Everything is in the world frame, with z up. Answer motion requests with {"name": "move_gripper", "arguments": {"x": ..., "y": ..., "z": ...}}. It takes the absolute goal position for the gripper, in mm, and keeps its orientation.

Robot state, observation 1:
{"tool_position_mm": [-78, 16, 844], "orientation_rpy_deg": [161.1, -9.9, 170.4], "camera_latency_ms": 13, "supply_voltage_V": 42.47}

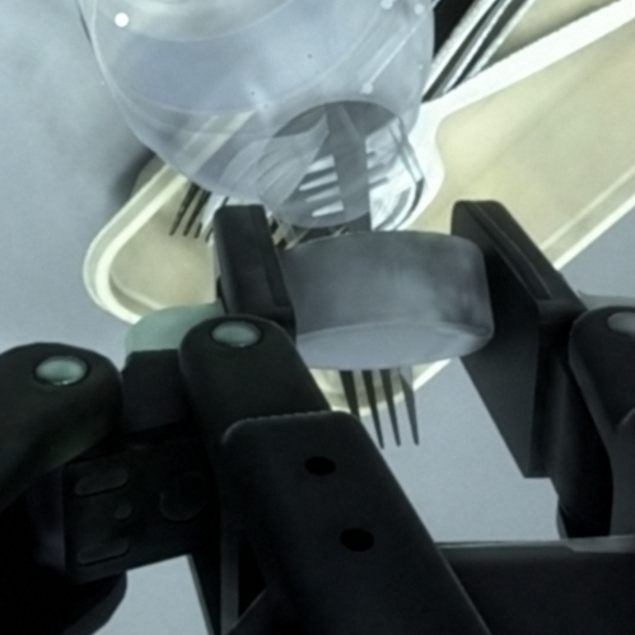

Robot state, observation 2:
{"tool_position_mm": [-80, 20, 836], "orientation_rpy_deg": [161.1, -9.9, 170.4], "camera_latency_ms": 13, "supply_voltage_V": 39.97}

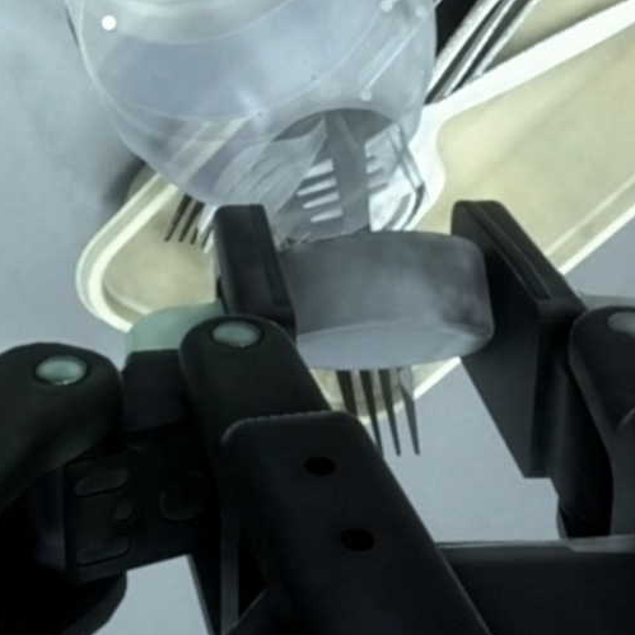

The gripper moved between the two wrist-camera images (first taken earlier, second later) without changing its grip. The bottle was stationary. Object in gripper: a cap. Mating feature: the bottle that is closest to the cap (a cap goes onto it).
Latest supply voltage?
39.97 V
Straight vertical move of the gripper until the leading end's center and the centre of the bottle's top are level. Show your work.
Now at [-80, 20, 836]
Move by [0, 0, -9]
x: -80 + 0 = -80
y: 20 + 0 = 20
z: 836 - 9 = 827
Final answer: {"name": "move_gripper", "arguments": {"x": -80, "y": 20, "z": 827}}
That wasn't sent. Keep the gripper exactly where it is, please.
{"name": "move_gripper", "arguments": {"x": -80, "y": 20, "z": 836}}
